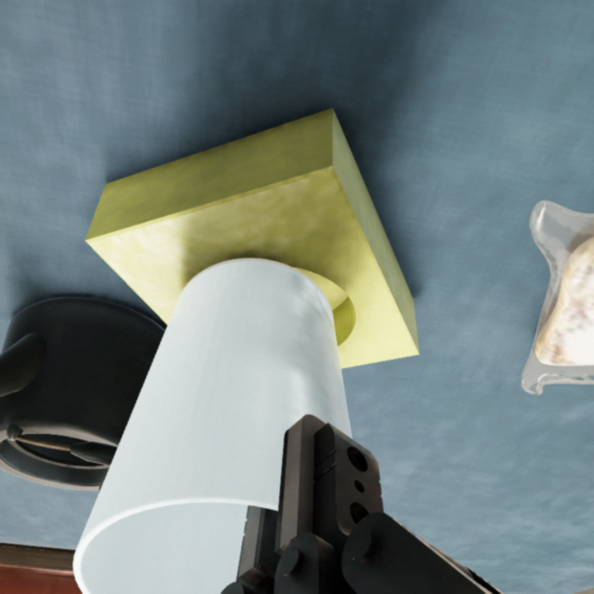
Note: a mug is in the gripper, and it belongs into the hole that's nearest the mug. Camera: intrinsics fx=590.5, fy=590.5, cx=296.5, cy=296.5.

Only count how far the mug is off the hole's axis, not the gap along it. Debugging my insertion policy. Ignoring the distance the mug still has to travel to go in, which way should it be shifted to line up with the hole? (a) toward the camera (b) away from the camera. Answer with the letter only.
b
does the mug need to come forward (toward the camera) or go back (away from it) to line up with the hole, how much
back, 8.3 mm
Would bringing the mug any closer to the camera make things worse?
Yes
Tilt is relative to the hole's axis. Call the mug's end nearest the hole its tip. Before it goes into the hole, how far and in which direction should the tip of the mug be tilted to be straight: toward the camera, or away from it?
14° toward the camera
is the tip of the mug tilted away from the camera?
yes
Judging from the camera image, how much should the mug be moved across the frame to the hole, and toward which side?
8.4 mm toward the right
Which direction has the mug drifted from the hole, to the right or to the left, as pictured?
It has drifted to the left.
